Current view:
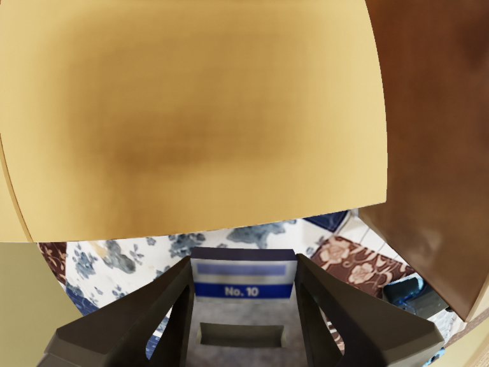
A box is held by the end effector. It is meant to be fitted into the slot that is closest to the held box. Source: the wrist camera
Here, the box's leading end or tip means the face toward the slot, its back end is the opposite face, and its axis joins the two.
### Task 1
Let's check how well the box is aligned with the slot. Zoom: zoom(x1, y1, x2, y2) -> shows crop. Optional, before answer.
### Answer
zoom(150, 187, 330, 367)
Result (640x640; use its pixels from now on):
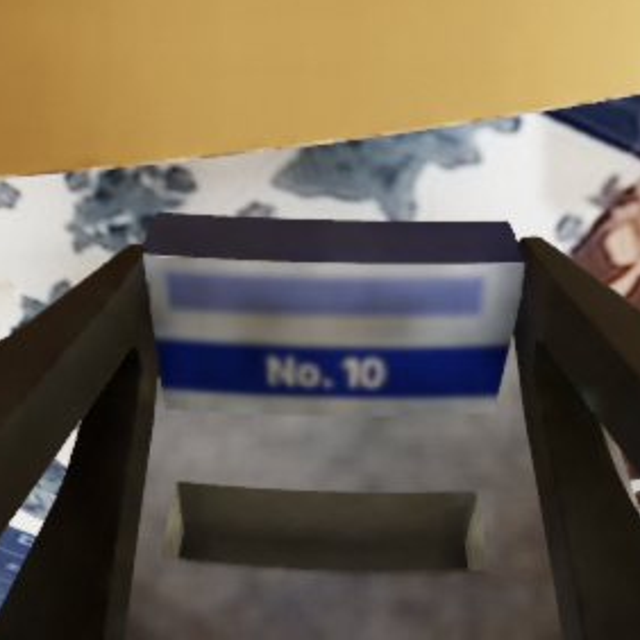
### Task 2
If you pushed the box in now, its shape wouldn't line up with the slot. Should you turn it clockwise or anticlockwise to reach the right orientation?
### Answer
Turn it clockwise.
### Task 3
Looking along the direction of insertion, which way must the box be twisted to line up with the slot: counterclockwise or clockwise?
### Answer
clockwise
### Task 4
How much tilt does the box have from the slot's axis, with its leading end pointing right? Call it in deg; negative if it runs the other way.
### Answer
+1
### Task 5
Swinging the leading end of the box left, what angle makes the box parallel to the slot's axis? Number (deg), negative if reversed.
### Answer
+1
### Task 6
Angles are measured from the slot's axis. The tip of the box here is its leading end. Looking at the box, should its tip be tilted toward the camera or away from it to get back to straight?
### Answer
away
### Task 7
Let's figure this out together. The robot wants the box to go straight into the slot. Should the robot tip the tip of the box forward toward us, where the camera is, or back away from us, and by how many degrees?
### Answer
Back away from us, 5 degrees.
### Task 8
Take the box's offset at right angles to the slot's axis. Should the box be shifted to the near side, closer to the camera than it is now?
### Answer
Yes
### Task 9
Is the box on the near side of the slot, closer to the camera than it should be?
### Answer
No
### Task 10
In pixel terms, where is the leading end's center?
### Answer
(330, 391)
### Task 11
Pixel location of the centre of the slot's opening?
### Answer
(325, 530)
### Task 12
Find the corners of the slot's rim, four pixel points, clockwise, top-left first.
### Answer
(175, 481), (476, 490), (488, 569), (160, 559)
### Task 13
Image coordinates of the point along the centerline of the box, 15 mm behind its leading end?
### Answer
(332, 313)
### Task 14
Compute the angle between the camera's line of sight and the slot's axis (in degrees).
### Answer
35
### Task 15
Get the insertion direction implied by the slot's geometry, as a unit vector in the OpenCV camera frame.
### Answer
[-0.04, 0.95, 0.30]
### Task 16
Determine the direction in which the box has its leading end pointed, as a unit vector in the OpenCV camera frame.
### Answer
[-0.03, 0.98, 0.21]
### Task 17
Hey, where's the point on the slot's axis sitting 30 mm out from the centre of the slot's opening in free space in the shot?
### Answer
(331, 421)
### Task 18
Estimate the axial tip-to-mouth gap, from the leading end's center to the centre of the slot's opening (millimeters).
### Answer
33.3
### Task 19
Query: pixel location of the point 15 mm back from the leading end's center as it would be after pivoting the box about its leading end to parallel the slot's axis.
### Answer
(333, 319)
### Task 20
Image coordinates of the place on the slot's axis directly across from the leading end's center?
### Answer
(332, 407)
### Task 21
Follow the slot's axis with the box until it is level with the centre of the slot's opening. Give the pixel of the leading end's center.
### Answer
(323, 514)
